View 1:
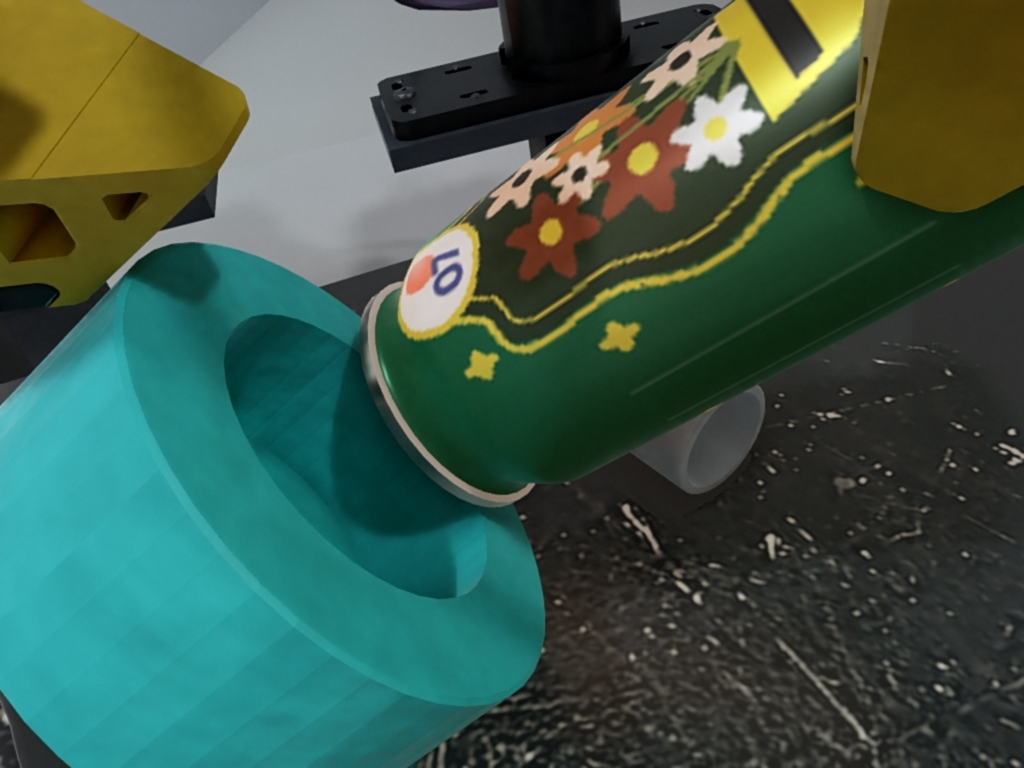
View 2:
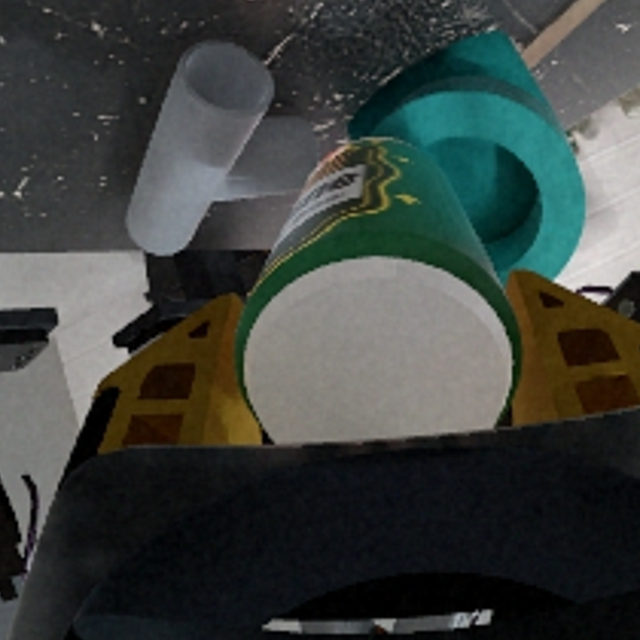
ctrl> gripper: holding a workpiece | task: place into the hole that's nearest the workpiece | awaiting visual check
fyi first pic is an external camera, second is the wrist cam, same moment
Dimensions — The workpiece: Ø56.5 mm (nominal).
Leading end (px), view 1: [453, 393]
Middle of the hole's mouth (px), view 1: [369, 447]
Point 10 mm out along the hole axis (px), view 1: [410, 412]
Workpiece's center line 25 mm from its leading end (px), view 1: [543, 334]
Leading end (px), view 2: [378, 204]
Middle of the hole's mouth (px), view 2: [465, 211]
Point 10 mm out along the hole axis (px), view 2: [462, 221]
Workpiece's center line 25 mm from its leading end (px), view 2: [378, 224]
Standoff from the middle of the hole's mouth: 7 mm
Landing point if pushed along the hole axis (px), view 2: [382, 197]
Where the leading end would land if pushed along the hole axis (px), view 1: [429, 413]
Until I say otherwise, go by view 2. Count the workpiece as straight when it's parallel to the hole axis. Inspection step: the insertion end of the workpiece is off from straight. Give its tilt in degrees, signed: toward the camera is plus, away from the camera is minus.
-10°
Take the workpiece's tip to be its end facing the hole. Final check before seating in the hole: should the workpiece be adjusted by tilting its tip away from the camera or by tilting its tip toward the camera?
It should be adjusted by tilting its tip 10° toward the camera.
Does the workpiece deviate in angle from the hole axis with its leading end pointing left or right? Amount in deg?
10 degrees left
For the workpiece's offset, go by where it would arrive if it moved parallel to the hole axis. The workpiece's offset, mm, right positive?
-32 mm
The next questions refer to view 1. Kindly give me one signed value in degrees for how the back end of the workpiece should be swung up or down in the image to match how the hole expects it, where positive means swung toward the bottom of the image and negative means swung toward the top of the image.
-6°
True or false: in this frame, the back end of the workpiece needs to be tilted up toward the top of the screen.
True
